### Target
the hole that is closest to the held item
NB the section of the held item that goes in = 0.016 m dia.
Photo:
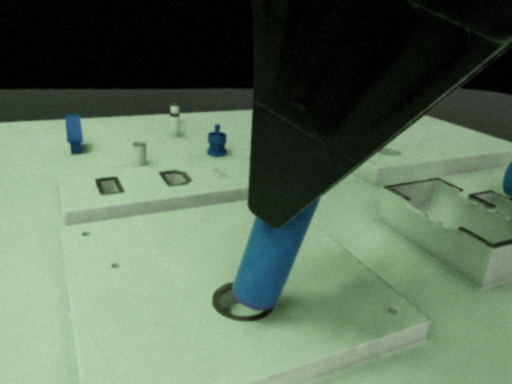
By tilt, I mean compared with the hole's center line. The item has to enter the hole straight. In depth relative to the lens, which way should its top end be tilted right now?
Away from the lens

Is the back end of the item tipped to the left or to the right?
right

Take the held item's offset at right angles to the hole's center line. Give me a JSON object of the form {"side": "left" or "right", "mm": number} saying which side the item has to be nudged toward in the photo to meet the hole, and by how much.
{"side": "left", "mm": 3.6}

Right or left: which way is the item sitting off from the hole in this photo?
right

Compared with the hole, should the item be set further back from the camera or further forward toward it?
Further back
